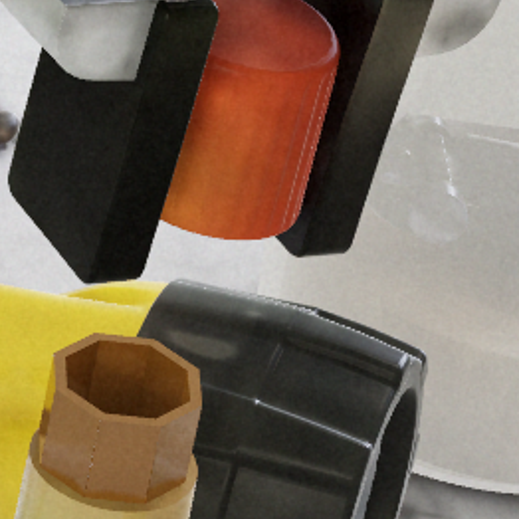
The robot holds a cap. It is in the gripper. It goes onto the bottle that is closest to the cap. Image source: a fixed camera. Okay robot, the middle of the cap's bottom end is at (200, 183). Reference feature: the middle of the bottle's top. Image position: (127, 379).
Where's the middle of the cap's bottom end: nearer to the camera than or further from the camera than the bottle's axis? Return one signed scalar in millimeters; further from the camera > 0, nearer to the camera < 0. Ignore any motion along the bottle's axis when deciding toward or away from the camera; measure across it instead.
-4.8
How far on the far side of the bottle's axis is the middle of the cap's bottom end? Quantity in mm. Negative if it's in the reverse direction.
-4.8
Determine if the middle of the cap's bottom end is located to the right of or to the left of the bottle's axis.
Right
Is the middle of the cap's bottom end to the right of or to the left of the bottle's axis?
Right
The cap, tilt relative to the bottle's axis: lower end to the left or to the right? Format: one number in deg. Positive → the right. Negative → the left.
-5.8
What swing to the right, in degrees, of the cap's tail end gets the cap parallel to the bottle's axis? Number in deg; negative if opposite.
-5.8
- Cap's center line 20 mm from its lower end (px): (250, 37)
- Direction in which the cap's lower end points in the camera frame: [-0.28, 0.83, 0.49]
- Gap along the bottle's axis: 32.2 mm
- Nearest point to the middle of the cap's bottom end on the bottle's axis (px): (173, 154)
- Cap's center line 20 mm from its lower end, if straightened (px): (232, 35)
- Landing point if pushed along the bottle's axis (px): (153, 408)
